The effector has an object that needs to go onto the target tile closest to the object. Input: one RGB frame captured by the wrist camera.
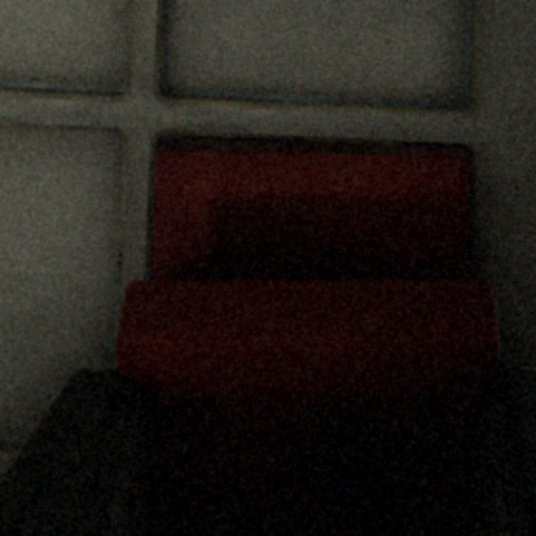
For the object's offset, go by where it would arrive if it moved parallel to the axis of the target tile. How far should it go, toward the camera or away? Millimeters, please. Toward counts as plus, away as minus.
+3.6 mm
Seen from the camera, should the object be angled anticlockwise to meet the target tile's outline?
No
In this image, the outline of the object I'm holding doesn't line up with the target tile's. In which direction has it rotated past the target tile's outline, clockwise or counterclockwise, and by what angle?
Counterclockwise, 1.9°.
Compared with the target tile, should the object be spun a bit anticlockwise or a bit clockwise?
clockwise
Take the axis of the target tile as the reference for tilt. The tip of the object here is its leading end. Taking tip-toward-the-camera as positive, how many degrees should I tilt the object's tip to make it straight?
-32.4 degrees
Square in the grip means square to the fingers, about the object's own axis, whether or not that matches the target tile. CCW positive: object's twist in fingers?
+2.0°
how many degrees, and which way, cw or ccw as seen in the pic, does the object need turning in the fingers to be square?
2.0° cw
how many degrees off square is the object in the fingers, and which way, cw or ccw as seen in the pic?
2.0° ccw
